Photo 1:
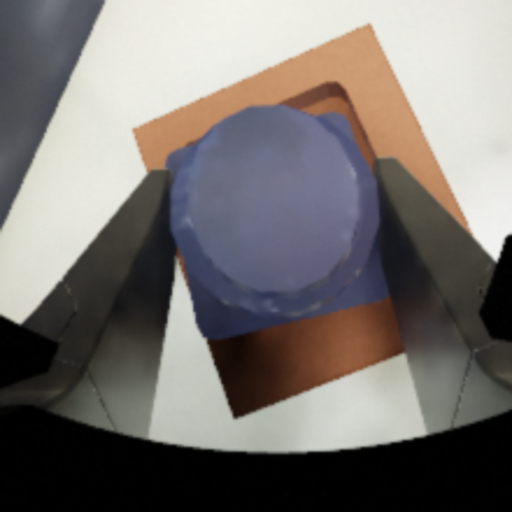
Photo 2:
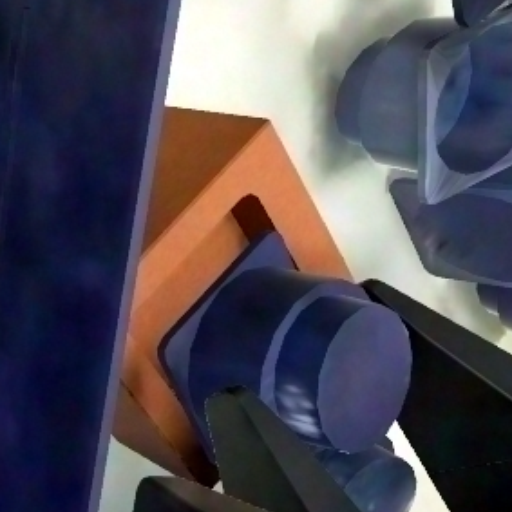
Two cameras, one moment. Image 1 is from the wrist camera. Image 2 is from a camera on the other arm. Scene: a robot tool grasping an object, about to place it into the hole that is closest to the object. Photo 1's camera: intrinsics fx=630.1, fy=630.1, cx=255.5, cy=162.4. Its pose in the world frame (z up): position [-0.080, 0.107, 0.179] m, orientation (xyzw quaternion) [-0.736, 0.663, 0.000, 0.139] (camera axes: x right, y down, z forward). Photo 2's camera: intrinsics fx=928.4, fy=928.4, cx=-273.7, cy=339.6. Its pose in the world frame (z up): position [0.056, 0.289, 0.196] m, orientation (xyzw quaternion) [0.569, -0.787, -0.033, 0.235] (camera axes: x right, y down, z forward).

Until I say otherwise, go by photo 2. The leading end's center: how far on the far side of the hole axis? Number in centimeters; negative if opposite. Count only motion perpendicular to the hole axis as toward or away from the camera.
+0.32

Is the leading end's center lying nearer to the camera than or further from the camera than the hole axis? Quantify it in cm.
0.32 cm further

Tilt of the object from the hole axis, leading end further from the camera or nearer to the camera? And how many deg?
3.0° nearer

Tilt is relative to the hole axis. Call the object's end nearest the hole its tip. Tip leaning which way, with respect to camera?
Toward the camera.

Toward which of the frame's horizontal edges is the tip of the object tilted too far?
Toward the bottom edge

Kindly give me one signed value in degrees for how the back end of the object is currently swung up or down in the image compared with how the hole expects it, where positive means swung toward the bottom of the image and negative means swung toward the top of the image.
-7.5°

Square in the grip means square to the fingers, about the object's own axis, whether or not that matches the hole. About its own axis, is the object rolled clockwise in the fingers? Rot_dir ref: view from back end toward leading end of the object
No

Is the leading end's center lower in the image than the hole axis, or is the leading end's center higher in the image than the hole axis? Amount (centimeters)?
0.67 cm lower

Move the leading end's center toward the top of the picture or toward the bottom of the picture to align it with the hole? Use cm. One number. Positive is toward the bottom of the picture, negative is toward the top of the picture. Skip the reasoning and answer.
-0.67

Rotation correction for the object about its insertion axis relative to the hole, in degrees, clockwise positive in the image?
-8.1
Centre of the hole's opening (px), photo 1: [289, 195]
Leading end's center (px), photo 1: [276, 222]
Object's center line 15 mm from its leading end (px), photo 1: [274, 209]
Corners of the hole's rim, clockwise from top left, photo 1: [174, 149], [339, 76], [418, 246], [237, 320]
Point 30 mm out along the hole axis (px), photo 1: [268, 170]
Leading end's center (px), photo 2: [241, 350]
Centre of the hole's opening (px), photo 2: [225, 313]
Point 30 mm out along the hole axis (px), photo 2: [338, 355]
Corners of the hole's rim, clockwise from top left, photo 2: [252, 186], [319, 304], [200, 430], [122, 324]
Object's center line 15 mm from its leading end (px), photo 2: [301, 365]
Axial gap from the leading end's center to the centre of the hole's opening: 0.60 cm
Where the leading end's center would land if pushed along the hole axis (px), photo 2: [221, 342]
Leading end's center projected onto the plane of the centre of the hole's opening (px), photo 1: [280, 225]

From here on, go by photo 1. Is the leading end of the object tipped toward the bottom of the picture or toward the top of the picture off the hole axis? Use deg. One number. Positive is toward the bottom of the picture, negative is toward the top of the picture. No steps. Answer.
+3.4

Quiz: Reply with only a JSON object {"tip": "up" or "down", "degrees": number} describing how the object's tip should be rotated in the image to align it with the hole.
{"tip": "up", "degrees": 3.4}

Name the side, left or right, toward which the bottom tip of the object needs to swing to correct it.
right

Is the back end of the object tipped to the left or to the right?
right
